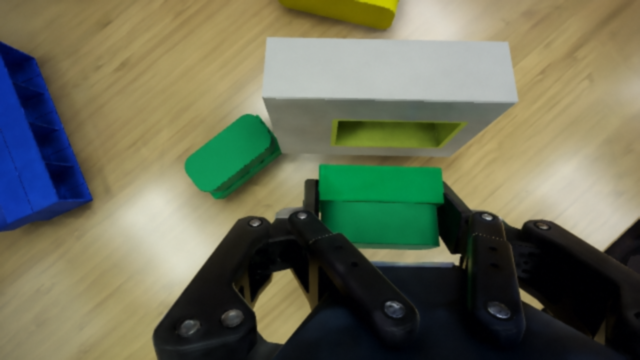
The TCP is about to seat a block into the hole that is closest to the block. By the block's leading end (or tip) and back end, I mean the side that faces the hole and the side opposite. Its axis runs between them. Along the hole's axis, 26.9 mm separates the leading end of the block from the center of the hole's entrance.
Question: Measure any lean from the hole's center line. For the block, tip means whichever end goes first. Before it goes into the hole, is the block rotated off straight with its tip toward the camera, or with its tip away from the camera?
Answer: It's rotated with its tip away from the camera.
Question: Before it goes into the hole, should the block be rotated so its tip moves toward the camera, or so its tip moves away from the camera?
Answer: It should be rotated so its tip moves toward the camera.
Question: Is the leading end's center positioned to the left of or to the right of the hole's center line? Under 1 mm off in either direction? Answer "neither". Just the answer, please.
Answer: Left
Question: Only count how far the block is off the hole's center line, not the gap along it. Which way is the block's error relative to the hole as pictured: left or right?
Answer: Left
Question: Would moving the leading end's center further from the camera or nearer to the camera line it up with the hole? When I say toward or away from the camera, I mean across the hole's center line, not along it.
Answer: Further
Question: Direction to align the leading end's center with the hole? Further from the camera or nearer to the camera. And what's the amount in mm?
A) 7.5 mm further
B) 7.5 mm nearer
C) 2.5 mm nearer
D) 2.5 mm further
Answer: A
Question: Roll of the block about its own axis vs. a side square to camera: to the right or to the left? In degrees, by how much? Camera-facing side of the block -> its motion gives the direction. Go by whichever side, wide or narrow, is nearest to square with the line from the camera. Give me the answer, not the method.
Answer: 11 deg right
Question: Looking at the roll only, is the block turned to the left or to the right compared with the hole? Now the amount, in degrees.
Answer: 0 deg
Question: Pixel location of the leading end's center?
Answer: (375, 175)
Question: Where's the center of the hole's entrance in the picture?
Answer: (392, 135)
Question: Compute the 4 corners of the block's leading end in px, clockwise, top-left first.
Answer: (319, 164), (442, 167), (421, 185), (318, 182)
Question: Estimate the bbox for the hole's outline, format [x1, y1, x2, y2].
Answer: [335, 120, 462, 147]
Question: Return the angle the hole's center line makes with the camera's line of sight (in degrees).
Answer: 66
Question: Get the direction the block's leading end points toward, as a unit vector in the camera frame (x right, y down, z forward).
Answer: [0.03, -0.95, 0.31]
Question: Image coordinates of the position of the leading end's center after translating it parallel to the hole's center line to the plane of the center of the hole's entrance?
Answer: (373, 131)
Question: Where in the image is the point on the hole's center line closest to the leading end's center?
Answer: (394, 178)
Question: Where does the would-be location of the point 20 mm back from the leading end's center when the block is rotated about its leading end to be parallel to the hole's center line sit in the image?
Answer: (375, 210)
